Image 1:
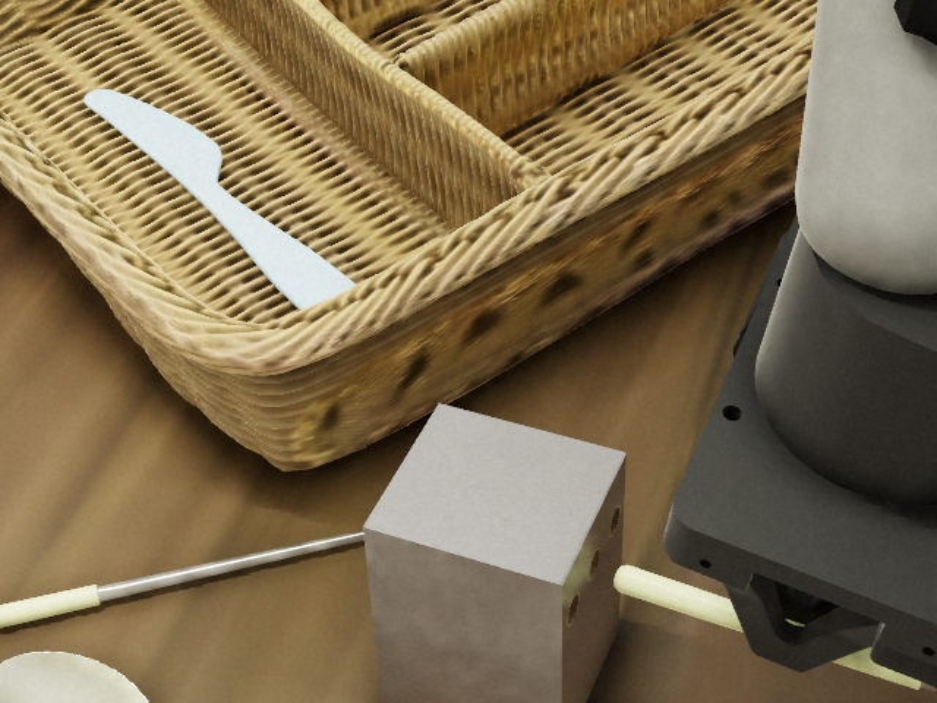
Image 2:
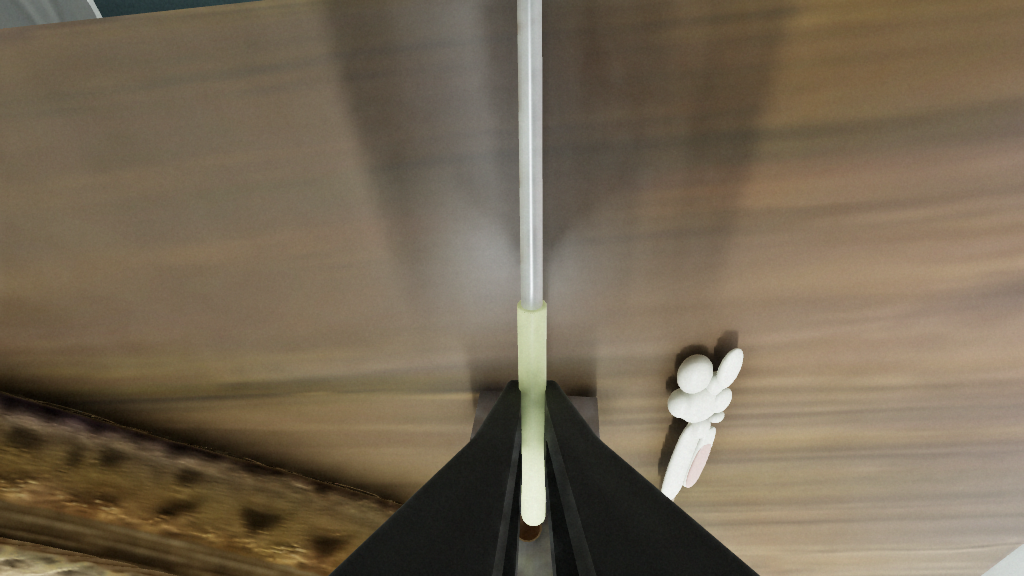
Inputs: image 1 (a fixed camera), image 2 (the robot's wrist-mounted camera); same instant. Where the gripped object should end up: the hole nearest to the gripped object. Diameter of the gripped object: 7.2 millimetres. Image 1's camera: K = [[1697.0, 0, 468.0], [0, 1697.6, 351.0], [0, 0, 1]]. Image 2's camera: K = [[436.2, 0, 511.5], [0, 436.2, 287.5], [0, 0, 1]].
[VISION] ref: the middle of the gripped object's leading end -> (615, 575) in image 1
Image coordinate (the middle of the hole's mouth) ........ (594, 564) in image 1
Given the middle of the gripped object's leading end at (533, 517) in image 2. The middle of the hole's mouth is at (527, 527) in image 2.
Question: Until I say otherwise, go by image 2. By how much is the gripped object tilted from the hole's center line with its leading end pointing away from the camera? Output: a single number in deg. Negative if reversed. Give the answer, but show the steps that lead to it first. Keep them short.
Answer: Leading end at (533, 517)
50 mm back along its center line: (532, 403)
If it were straight, that would be at (532, 414)
The difference has a component of 11.7 px away from the camera
At about 3.37 px/mm, that's 11.7 / 3.37 = 3.5 mm
Its tail end leans asin(3.5 / 50) = 4° that way, so its leading end points towards the camera
Final answer: -4
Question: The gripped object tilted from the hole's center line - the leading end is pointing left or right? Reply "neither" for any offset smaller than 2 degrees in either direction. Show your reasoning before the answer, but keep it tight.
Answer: Leading end at (533, 517)
50 mm back along its center line: (532, 403)
If it were straight, that would be at (532, 414)
The difference has a component of 0.5 px right
At about 4.13 px/mm, that's 0.5 / 4.13 = 0.1 mm
Its tail end leans asin(0.1 / 50) = 0° that way
Final answer: neither
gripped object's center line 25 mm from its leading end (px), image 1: (708, 606)
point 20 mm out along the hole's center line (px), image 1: (668, 585)
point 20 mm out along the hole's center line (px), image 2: (526, 494)
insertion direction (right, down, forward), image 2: [0.03, 0.80, 0.59]
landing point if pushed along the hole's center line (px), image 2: (533, 527)
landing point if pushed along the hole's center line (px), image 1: (592, 569)
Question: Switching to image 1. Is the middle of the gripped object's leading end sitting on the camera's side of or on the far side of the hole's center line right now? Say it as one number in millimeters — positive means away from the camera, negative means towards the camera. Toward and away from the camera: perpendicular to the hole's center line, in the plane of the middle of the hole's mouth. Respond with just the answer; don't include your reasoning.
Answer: -1.2
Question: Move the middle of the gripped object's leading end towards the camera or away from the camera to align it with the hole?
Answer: away
